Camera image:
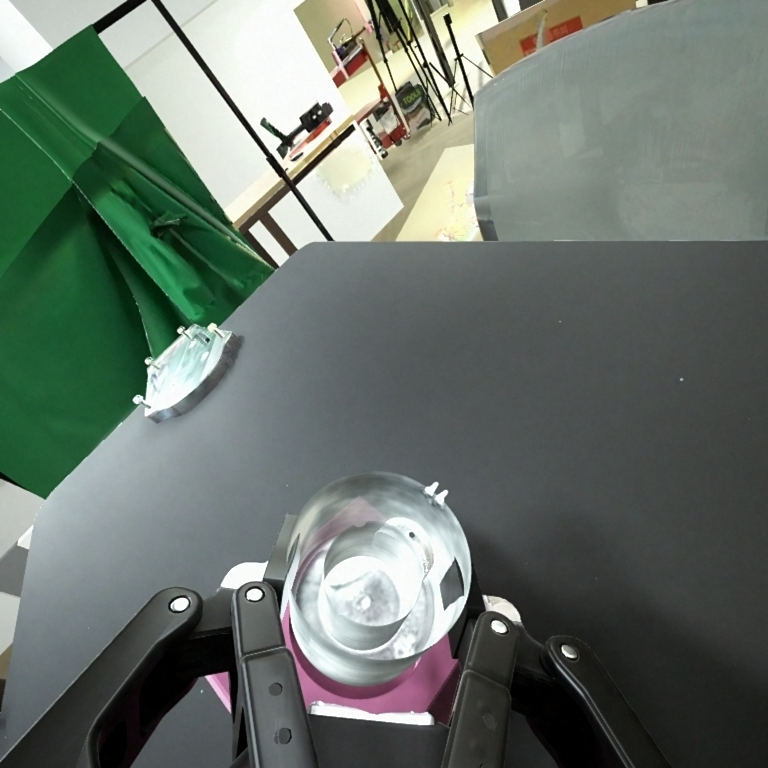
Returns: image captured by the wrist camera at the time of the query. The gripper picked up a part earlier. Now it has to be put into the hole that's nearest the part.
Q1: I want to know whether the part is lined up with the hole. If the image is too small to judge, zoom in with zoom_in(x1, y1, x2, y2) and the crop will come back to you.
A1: zoom_in(170, 438, 500, 768)
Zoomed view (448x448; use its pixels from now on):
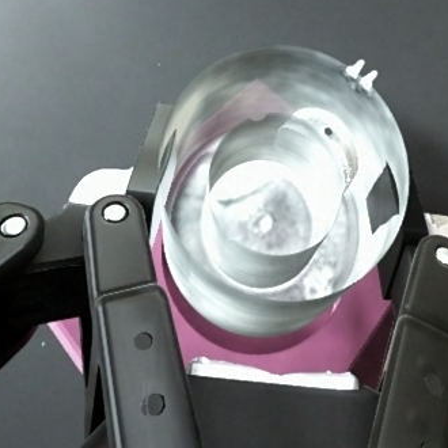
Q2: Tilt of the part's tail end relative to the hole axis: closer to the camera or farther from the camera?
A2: Closer
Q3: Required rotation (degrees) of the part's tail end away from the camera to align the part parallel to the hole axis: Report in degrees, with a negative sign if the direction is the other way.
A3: 6
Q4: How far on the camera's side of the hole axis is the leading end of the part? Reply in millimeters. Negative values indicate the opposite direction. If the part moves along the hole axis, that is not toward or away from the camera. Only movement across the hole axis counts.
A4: -0.1
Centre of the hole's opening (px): x=257, y=240
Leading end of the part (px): x=262, y=220
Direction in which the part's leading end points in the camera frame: [-0.15, 0.69, 0.71]
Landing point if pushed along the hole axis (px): x=257, y=239
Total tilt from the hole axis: 7 degrees
